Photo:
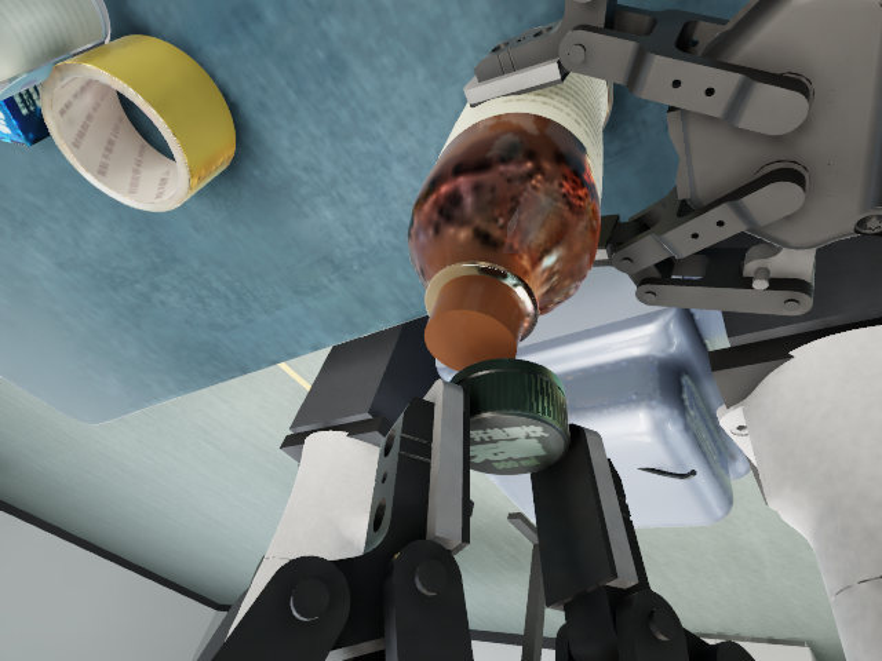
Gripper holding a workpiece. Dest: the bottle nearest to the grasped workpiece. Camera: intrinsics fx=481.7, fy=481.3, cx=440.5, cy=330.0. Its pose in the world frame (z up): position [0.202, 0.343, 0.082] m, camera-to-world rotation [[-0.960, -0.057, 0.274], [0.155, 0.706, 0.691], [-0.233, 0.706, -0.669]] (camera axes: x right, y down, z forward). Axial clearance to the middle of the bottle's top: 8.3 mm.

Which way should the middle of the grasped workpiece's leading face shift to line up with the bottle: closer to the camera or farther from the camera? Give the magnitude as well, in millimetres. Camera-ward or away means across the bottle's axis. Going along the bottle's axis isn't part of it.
Closer, 7 mm

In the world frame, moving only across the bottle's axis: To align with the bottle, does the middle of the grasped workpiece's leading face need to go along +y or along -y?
-y

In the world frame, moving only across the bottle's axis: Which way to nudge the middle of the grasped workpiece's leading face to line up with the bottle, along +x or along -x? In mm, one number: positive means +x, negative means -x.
10

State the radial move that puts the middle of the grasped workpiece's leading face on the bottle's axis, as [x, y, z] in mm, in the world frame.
[9.8, -9.3, 0.0]

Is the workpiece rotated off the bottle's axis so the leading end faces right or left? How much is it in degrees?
Left, 10.2°

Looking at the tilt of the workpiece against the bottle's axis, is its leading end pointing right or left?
Left

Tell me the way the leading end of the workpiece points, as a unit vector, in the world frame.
[0.17, -0.04, -0.98]

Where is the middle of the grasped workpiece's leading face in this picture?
[504, 394]

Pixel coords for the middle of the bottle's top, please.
[469, 345]

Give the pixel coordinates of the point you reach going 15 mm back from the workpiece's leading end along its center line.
[506, 445]

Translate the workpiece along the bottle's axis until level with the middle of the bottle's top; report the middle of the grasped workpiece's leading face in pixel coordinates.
[508, 370]

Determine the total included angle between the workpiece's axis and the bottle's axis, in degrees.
10.2°
